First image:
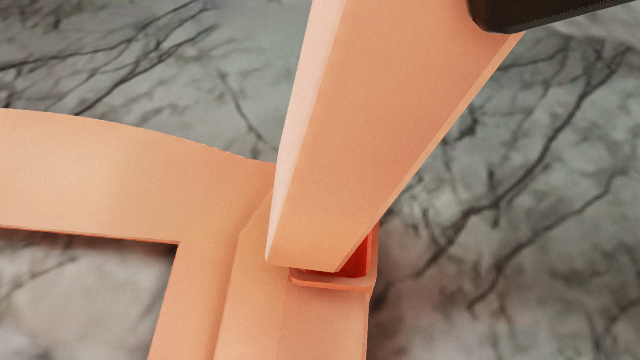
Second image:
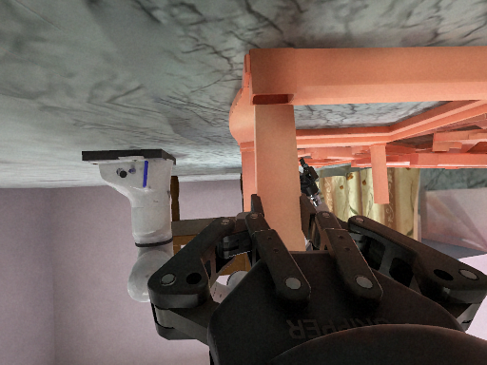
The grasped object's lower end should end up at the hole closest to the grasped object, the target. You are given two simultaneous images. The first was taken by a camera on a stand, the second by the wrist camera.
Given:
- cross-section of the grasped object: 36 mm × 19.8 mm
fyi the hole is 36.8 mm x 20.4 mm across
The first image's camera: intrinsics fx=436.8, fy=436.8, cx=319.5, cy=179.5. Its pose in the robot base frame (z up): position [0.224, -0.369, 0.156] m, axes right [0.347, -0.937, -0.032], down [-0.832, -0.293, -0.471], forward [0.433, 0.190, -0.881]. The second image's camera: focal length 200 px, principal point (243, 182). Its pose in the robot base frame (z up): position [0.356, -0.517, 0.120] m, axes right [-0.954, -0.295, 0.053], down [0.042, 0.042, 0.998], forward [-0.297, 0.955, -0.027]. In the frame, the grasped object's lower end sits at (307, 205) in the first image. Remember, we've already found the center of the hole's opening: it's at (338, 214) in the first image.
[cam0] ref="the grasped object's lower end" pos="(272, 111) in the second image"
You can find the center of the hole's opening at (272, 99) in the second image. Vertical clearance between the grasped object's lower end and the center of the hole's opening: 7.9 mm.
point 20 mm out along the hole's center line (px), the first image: (338, 182)
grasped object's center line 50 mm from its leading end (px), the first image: (359, 82)
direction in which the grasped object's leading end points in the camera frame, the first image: [-0.20, 0.49, 0.85]
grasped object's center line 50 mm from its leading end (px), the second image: (275, 160)
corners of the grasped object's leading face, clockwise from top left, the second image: (254, 104), (294, 104), (289, 117), (253, 117)
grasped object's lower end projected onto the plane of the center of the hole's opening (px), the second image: (272, 103)
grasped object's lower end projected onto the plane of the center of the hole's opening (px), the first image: (309, 217)
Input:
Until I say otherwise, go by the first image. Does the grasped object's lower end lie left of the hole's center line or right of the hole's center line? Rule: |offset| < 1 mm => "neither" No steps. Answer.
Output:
left
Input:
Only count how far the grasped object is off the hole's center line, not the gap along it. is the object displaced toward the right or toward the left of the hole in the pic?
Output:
toward the left
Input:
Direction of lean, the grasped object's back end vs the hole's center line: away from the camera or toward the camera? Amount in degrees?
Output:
away, 1.0°
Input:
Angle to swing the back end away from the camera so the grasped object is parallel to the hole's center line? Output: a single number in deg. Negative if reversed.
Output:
-1.0
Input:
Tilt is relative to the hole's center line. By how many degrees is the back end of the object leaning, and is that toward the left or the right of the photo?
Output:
13.7°, toward the right.
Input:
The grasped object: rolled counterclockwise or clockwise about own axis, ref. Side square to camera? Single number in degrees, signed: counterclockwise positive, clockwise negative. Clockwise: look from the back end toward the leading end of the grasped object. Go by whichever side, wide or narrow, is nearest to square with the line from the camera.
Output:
15.9
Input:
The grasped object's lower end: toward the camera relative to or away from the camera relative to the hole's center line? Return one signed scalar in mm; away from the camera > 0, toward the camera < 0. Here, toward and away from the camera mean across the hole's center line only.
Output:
-0.2
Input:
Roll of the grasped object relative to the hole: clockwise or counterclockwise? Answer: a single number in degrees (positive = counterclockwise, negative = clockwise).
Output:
2.6
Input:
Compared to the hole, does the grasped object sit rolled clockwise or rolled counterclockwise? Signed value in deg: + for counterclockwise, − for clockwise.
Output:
2.6
